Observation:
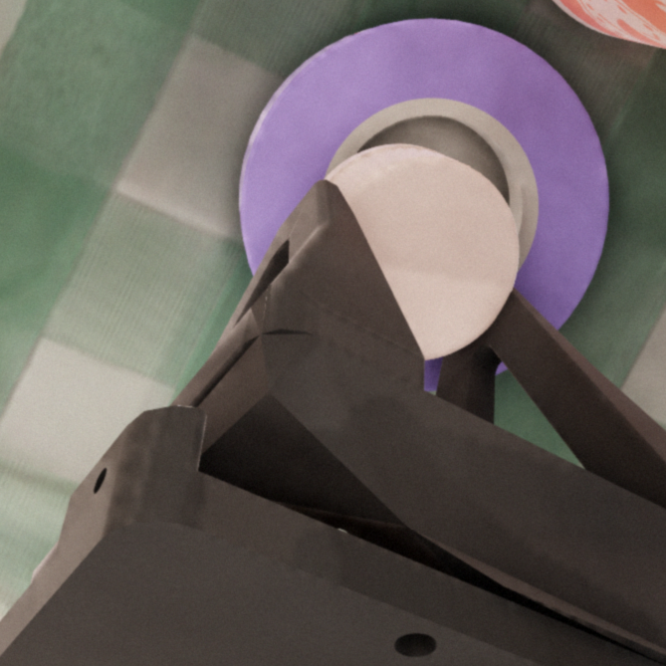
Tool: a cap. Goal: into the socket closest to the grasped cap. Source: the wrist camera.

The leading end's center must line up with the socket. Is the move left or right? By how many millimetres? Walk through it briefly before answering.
Leading end at (395, 244), socket at (430, 211)
Gap along the axis ≈ 15.4 mm
Pushed straight in, it lands at (382, 232)
Its miss has a component of 47.5 px left
Scale that way ≈ 4.83 px/mm
Offset = 47.5 / 4.83 = 9.8 mm
=> 9.8 mm right
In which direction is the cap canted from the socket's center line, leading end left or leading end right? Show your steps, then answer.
Leading end at (395, 244)
10 mm back along its center line: (413, 254)
If it were straight, that would be at (404, 252)
The difference has a component of 8.3 px right
At about 5.45 px/mm, that's 8.3 / 5.45 = 1.5 mm
Its back end leans asin(1.5 / 10) = 9° that way, so its leading end points left
=> Left
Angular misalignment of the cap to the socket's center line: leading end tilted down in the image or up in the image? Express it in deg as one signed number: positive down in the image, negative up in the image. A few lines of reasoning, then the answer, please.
Leading end at (395, 244)
10 mm back along its center line: (413, 254)
If it were straight, that would be at (404, 252)
The difference has a component of 2.1 px down in the image
At about 5.46 px/mm, that's 2.1 / 5.46 = 0.4 mm
Its back end leans asin(0.4 / 10) = 2° that way, so its leading end points up in the image
=> -2
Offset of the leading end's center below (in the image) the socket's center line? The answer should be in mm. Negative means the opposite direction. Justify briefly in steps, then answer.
Leading end at (395, 244), socket at (430, 211)
Gap along the axis ≈ 15.4 mm
Pushed straight in, it lands at (382, 232)
Its miss has a component of 20.1 px down in the image
Scale that way ≈ 4.86 px/mm
Offset = 20.1 / 4.86 = 4.1 mm
=> 4.1
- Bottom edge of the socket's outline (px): (429, 304)
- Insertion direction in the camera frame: [-0.15, -0.18, 0.97]
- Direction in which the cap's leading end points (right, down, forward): [-0.30, -0.22, 0.93]
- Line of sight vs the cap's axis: 22°
